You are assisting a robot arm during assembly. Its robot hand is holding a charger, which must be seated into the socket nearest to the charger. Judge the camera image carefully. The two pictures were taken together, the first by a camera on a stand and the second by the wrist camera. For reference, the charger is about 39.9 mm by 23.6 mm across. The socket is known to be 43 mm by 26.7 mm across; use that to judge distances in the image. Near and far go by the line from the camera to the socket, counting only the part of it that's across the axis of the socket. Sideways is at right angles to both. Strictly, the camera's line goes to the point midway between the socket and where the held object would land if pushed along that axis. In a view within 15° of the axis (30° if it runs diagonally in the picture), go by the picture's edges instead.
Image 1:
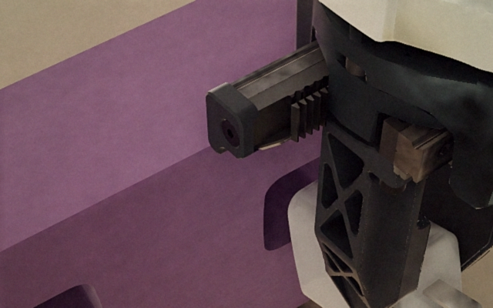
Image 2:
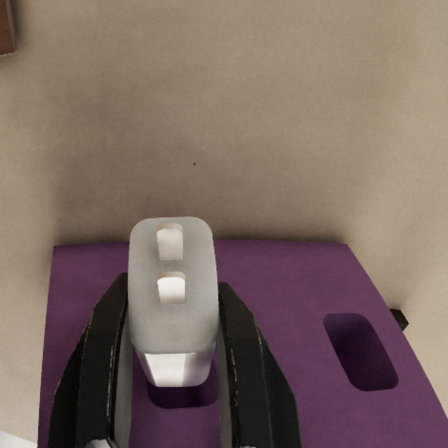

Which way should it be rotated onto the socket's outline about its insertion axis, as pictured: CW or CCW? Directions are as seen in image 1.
CCW
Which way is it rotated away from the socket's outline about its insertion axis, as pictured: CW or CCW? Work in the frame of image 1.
CW
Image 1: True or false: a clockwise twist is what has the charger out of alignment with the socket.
True
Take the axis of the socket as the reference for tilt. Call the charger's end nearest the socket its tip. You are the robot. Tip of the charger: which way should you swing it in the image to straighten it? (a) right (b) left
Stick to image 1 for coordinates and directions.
a
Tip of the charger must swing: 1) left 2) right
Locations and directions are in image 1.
2
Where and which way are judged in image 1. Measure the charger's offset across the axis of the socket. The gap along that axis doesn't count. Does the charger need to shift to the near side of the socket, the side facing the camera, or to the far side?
near
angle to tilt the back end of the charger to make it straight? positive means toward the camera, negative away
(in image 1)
-19.8°
